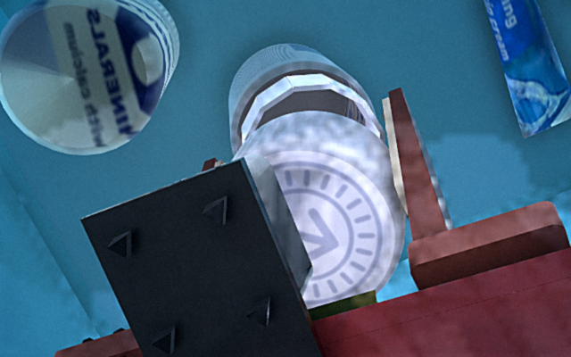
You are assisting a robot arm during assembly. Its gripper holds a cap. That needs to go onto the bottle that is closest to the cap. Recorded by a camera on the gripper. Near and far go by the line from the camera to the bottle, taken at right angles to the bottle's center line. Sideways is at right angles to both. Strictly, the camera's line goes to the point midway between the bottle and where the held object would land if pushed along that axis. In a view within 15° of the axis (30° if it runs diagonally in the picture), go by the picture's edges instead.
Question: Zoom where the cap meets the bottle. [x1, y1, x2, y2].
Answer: [120, 0, 430, 310]
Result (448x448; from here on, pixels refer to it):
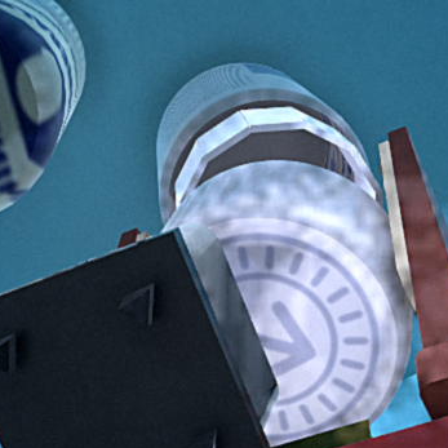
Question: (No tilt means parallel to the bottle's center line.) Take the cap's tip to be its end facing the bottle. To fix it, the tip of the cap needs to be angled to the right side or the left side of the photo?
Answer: It needs to be angled to the left side.
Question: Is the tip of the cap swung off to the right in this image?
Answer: Yes.
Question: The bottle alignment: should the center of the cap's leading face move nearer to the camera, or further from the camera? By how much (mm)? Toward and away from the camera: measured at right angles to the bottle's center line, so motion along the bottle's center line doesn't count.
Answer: 5.7 mm nearer
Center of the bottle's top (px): x=282, y=226
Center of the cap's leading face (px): x=281, y=284
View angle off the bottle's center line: 16.6°
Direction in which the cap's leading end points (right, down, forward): [0.16, -0.36, 0.92]
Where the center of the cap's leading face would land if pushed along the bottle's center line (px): x=271, y=261
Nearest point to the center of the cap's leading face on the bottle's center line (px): x=292, y=246
